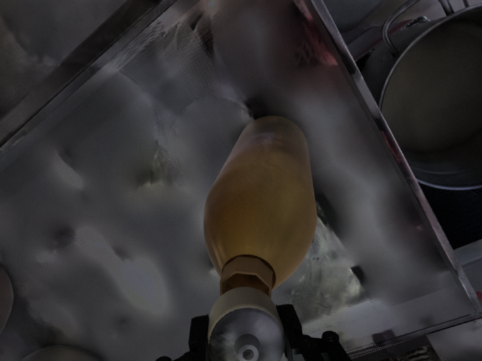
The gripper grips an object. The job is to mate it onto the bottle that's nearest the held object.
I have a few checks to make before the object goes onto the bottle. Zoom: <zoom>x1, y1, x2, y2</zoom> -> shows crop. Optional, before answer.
<zoom>150, 221, 290, 361</zoom>
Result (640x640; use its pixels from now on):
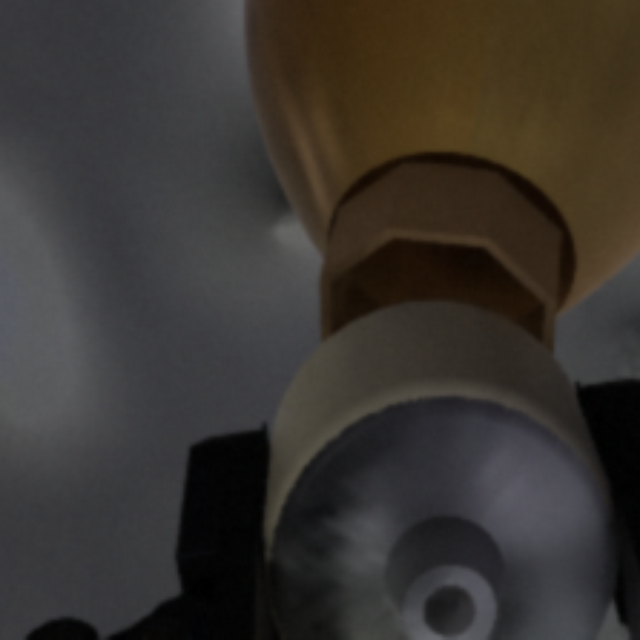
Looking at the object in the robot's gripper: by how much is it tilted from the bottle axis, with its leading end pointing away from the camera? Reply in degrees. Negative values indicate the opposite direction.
+22.5
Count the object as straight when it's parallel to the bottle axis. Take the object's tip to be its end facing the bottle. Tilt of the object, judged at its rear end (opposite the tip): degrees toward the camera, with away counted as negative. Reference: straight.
22.5°
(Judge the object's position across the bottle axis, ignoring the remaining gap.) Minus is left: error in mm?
2 mm
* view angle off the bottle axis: 43.5°
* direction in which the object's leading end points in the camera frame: [-0.05, -0.03, 1.00]
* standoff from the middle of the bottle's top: 14 mm
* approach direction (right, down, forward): [0.13, -0.39, 0.91]
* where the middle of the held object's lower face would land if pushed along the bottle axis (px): [443, 364]
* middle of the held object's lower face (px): [429, 452]
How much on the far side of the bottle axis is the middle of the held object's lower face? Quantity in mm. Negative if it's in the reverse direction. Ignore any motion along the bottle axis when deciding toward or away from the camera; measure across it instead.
+6
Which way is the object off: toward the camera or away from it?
Away from the camera, 6 mm.
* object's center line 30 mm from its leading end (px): [447, 603]
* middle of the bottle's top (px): [436, 327]
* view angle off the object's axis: 26.3°
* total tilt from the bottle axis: 23.6°
